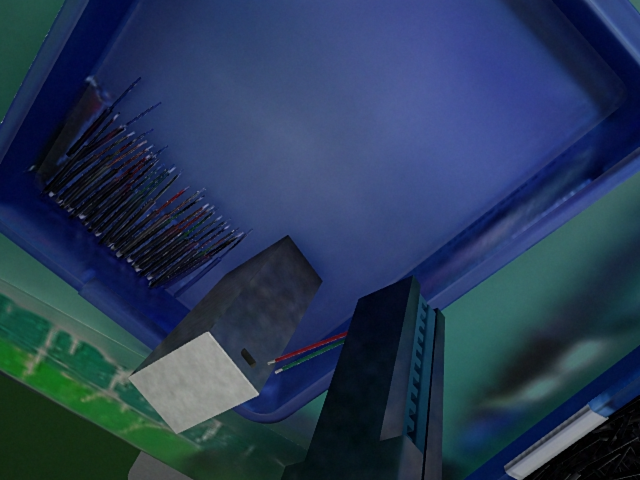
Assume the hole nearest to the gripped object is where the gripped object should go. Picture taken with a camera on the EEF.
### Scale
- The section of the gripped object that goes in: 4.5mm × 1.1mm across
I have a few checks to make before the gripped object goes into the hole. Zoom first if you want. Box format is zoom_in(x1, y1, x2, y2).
zoom_in(220, 300, 360, 440)
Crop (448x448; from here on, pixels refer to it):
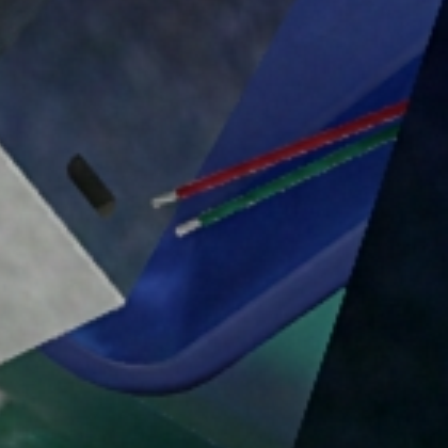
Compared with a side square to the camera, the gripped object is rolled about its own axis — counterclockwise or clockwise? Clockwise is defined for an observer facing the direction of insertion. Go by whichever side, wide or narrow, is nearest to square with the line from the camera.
counterclockwise
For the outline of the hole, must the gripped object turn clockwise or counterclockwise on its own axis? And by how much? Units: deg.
clockwise, 3.7°
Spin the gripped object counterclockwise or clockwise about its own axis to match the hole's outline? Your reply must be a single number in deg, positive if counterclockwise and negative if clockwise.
-3.7
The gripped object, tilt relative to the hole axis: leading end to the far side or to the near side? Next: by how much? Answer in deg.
far side, 4.2°
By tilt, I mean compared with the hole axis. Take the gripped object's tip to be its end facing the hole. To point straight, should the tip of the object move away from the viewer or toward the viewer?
toward
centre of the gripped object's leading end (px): (165, 217)
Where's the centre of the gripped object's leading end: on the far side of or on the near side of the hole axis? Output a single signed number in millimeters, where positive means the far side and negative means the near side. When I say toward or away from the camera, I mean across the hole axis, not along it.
-2.1
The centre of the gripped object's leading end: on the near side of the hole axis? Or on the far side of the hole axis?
near side
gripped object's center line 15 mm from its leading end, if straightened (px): (288, 156)
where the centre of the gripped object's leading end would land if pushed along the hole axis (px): (104, 247)
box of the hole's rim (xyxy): [66, 154, 116, 218]
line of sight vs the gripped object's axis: 49.2°
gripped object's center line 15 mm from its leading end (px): (285, 166)
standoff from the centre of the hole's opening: 8.0 mm
